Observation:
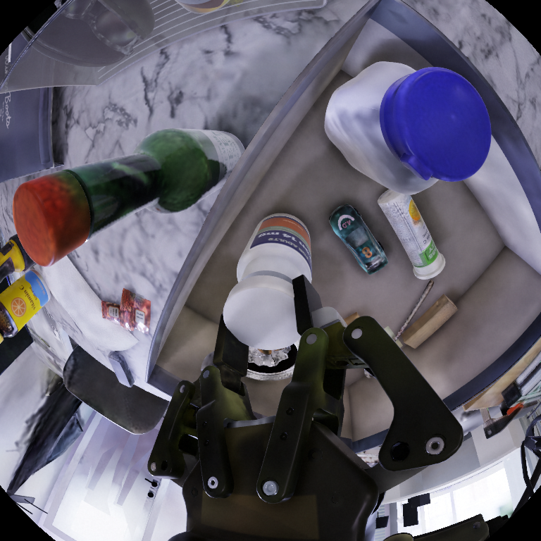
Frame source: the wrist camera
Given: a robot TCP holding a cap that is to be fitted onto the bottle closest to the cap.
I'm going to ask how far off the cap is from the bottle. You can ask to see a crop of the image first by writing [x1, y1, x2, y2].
[200, 240, 320, 360]
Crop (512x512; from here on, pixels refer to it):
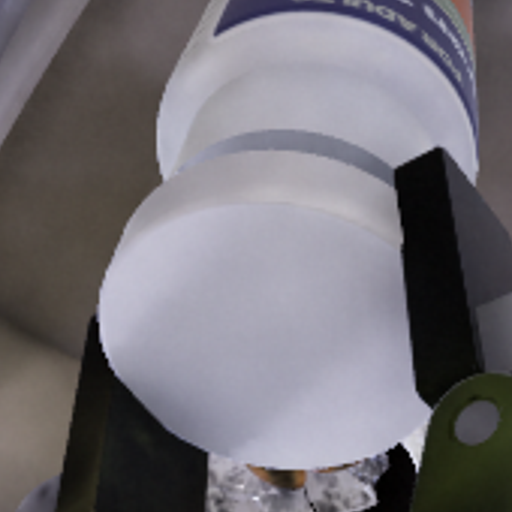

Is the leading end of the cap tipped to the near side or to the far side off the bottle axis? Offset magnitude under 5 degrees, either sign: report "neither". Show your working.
If it were straight, the cap would be seen about 41° from end-on
It's seen about 40° from end-on
Its tail end leans 41 - 40 = 1° to the near side, so its leading end points to the far side
Answer: neither

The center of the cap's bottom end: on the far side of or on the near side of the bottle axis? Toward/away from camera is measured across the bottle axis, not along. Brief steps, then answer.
Leading end at [284, 298], bottle at [293, 256]
Gap along the axis ≈ 7.3 mm
Pushed straight on, it lands at [291, 265]
Its miss has a component of 9.2 px to the far side
Scale that way ≈ 5.58 px/mm
Offset = 9.2 / 5.58 = 1.6 mm
Answer: Far side

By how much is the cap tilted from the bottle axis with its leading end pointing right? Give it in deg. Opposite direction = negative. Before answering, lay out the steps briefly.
Leading end at [284, 298]
10 mm back along its center line: [274, 347]
If it were straight, that would be at [274, 348]
The difference has a component of 0.6 px right
At about 7.86 px/mm, that's 0.6 / 7.86 = 0.1 mm
Its tail end leans asin(0.1 / 10) = 1° that way, so its leading end points left
Answer: -1
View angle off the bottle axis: 38 degrees
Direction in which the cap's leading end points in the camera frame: [0.11, -0.49, 0.86]
